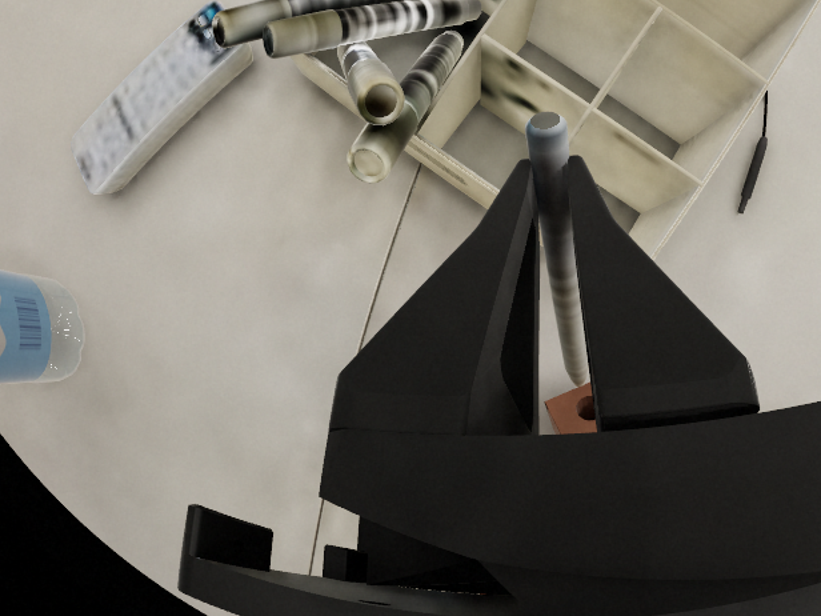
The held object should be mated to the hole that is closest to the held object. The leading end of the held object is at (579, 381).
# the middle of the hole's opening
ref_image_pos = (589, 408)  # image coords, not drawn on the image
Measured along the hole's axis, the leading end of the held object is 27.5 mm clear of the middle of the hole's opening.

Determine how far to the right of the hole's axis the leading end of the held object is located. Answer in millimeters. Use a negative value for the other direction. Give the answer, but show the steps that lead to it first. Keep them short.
Leading end at (579, 381), hole at (589, 408)
Gap along the axis ≈ 27.5 mm
Pushed straight in, it lands at (582, 405)
Its miss has a component of 6.6 px to the left
Scale that way ≈ 2.14 px/mm
Offset = 6.6 / 2.14 = 3.1 mm
Final answer: -3.1
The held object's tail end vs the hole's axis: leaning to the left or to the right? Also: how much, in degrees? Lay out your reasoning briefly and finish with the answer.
Leading end at (579, 381)
50 mm back along its center line: (570, 320)
If it were straight, that would be at (570, 321)
The difference has a component of 0.7 px to the right
At about 2.9 px/mm, that's 0.7 / 2.9 = 0.2 mm
Its tail end leans asin(0.2 / 50) = 0° that way
Final answer: 0°
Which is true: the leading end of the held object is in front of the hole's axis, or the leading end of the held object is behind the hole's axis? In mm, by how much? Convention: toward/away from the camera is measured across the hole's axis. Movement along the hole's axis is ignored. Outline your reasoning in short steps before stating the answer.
Leading end at (579, 381), hole at (589, 408)
Gap along the axis ≈ 27.5 mm
Pushed straight in, it lands at (582, 405)
Its miss has a component of 3.5 px away from the viewer
Scale that way ≈ 1.92 px/mm
Offset = 3.5 / 1.92 = 1.8 mm
Final answer: behind, 1.8 mm
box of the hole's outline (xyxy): [576, 395, 603, 420]
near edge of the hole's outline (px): (591, 420)
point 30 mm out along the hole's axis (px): (586, 382)
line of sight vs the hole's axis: 22°
